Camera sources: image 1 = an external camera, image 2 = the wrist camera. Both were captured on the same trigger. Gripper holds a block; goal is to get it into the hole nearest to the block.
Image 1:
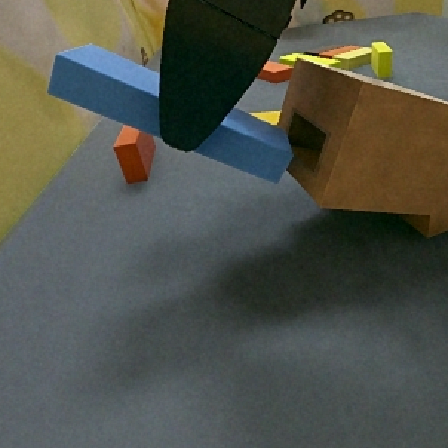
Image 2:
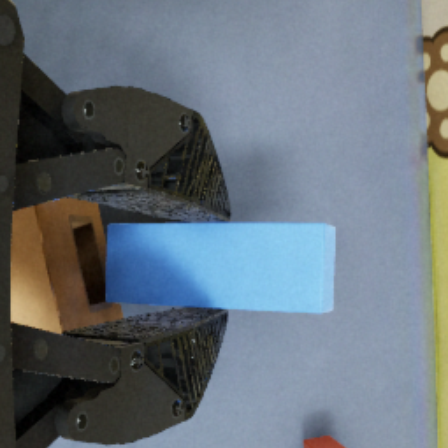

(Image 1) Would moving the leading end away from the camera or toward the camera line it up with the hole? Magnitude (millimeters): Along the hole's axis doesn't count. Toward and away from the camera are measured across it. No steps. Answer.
4.9 mm toward

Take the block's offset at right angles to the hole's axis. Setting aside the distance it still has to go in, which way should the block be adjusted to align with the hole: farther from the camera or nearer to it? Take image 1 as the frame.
Nearer
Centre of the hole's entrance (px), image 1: [303, 140]
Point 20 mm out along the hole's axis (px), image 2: [137, 248]
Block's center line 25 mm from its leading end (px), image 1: [225, 131]

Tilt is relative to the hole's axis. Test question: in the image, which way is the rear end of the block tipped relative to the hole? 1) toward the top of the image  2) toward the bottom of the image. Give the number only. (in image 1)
1

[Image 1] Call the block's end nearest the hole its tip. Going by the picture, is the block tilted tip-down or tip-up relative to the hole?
tip-down
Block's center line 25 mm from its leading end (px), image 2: [171, 264]
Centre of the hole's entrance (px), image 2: [90, 262]
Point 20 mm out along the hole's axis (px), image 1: [258, 132]

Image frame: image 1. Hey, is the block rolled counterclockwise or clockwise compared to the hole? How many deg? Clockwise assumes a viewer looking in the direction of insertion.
5.2° clockwise
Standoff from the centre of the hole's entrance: 6.3 mm
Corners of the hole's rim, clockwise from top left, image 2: [71, 222], [91, 222], [109, 300], [89, 305]
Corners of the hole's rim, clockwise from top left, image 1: [294, 111], [327, 134], [314, 173], [284, 144]

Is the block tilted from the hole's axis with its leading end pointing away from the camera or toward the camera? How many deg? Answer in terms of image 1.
10.5° toward
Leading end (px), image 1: [281, 155]
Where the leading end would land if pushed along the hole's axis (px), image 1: [295, 157]
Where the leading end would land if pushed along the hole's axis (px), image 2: [102, 267]
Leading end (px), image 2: [116, 263]

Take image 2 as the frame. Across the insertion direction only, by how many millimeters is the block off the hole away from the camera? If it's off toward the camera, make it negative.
+8.6 mm

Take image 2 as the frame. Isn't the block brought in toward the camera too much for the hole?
No
